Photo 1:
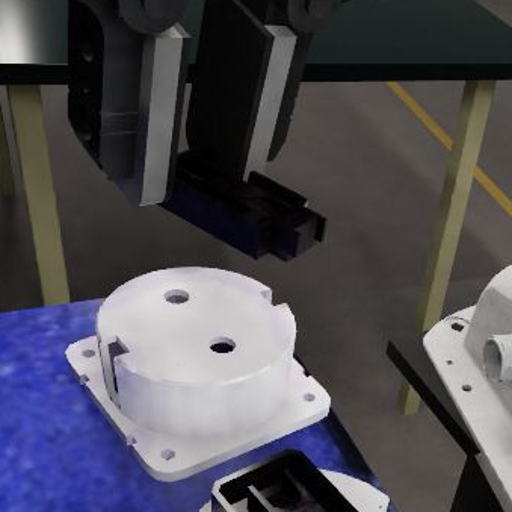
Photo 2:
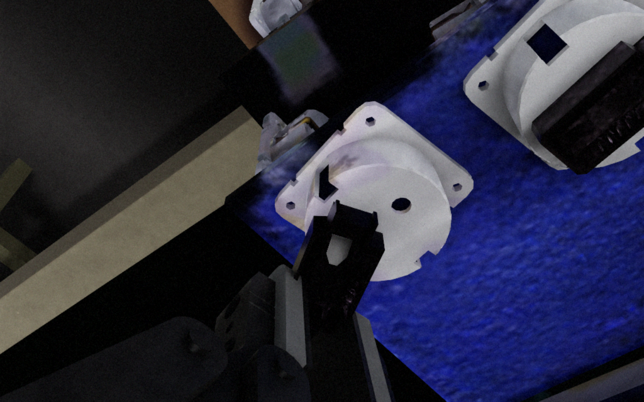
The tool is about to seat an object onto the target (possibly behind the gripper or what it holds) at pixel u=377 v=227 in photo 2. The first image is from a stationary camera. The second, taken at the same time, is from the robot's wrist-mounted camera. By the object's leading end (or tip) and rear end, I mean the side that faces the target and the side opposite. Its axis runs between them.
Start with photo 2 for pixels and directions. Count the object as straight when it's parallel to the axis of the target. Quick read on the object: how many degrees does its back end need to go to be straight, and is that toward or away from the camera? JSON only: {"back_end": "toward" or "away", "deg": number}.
{"back_end": "away", "deg": 4}

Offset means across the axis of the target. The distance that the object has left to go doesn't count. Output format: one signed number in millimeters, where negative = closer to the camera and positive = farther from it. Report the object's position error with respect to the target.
-4

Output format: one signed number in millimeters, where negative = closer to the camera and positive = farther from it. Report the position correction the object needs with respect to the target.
4

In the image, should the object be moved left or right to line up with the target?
Right
